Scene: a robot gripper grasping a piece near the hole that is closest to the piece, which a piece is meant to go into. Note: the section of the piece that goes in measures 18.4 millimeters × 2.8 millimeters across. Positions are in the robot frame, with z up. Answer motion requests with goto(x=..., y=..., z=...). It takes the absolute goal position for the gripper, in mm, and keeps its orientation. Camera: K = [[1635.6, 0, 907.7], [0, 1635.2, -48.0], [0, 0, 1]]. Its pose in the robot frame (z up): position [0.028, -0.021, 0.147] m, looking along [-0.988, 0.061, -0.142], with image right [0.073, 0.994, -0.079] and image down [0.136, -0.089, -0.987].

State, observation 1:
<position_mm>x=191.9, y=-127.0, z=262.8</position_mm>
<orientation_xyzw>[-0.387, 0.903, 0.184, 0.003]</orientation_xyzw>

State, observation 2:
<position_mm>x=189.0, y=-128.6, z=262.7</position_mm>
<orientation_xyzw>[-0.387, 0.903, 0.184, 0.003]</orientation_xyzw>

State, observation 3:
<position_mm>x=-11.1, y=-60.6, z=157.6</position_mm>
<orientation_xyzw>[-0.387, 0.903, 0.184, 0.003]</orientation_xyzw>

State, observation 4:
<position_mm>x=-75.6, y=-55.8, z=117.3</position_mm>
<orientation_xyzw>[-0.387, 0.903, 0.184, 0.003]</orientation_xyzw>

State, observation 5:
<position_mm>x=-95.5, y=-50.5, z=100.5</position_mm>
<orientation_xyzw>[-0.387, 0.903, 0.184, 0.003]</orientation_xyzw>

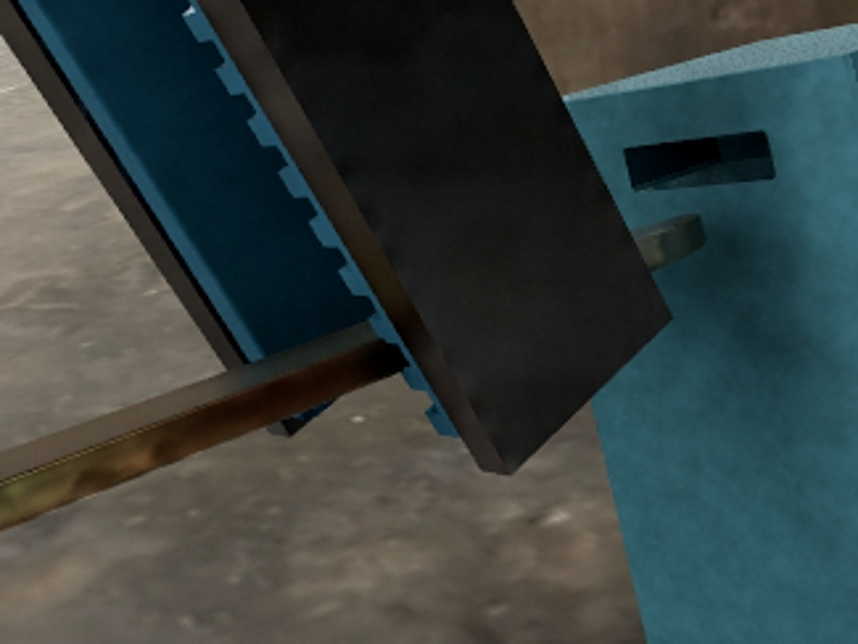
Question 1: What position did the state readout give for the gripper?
x=-95.5, y=-50.5, z=100.5
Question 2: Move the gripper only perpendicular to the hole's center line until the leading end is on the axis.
goto(x=-96.5, y=-51.5, z=105.6)
